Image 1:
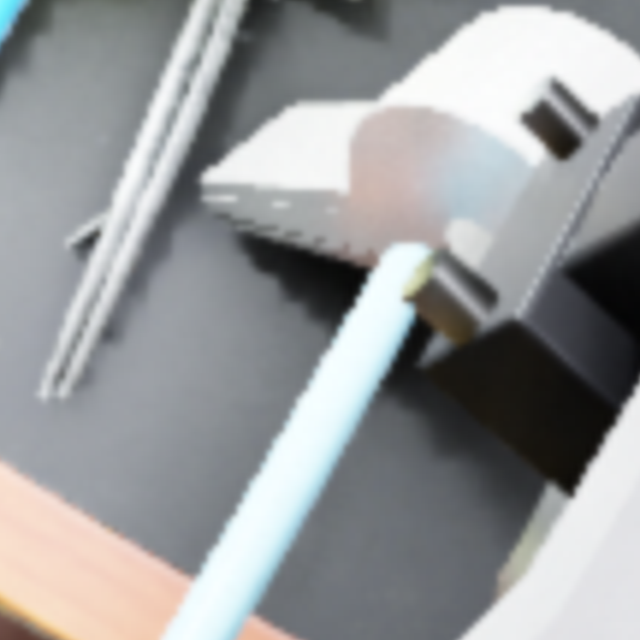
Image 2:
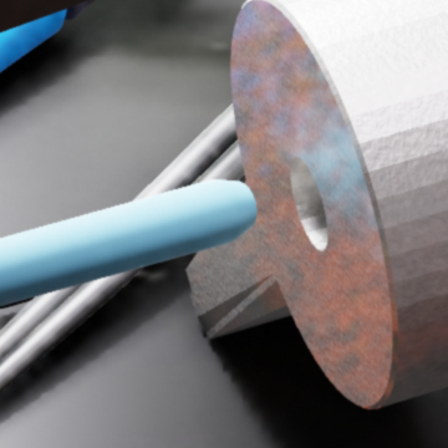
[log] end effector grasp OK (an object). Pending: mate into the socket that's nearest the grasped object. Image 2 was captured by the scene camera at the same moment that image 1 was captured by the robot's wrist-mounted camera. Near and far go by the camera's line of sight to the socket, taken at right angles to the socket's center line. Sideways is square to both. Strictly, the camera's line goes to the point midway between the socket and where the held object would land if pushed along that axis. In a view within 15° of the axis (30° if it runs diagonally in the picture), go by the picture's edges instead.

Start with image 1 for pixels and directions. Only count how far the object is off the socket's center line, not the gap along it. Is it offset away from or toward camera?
Away
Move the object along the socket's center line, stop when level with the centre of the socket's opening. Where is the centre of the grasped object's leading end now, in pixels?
(442, 232)
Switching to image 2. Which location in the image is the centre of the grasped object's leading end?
(241, 205)
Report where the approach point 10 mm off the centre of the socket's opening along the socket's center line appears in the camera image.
(241, 223)
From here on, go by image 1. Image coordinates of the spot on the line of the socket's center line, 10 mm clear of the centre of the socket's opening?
(440, 290)
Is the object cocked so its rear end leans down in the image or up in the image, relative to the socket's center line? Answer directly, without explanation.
down
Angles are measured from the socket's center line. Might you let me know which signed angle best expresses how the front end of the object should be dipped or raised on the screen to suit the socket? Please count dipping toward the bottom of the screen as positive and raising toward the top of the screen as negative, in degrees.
+14°
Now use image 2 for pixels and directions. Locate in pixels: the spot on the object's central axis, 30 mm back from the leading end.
(67, 253)
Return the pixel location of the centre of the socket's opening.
(309, 203)
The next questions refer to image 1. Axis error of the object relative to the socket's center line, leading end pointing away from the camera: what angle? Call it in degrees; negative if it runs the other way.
16
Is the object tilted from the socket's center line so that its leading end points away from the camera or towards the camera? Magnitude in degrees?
away, 16°
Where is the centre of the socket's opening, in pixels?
(478, 253)
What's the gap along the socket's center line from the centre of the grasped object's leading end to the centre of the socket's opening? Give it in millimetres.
7.3 mm
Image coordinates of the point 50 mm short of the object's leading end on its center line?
(289, 482)
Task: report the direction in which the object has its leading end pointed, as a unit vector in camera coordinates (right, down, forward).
[0.42, -0.57, 0.71]
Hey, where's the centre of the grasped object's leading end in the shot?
(413, 258)
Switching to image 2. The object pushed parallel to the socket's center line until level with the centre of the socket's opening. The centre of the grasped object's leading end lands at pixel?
(290, 191)
